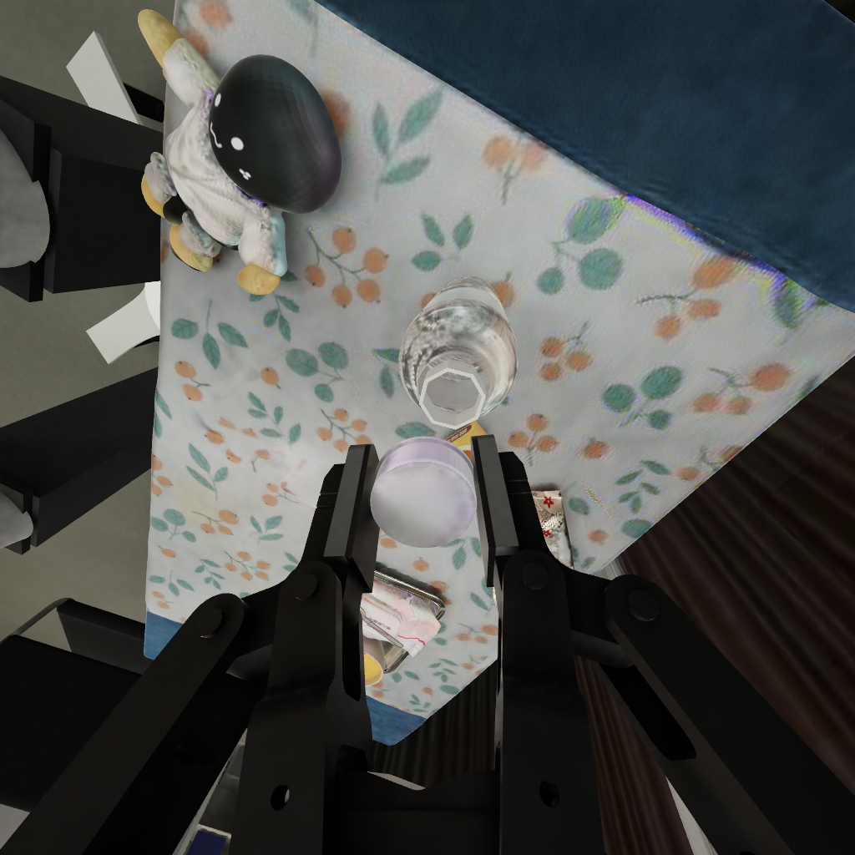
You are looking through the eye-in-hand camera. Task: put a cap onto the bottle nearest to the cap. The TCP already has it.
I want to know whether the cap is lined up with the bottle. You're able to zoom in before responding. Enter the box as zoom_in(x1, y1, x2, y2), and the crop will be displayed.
zoom_in(260, 290, 510, 540)
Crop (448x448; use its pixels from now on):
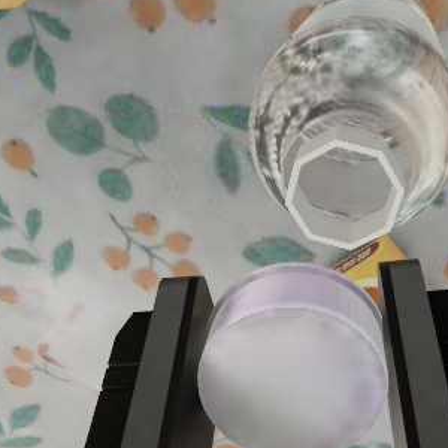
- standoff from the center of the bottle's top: 35 mm

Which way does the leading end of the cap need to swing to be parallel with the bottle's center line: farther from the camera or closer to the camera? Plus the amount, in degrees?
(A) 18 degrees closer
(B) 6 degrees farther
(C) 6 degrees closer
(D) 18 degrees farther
C

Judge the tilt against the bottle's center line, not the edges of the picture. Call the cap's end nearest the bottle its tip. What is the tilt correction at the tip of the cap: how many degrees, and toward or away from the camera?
6° toward the camera
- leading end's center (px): (296, 342)
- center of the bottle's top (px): (343, 197)
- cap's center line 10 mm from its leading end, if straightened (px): (288, 380)

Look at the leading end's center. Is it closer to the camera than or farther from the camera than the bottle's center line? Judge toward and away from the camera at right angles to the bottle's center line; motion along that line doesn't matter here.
farther

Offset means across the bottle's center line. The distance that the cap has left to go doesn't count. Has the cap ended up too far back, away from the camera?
Yes
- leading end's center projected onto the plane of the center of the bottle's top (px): (316, 247)

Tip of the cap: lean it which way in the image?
Right

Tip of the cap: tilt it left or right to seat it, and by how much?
Right by 5°
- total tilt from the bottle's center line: 7 degrees
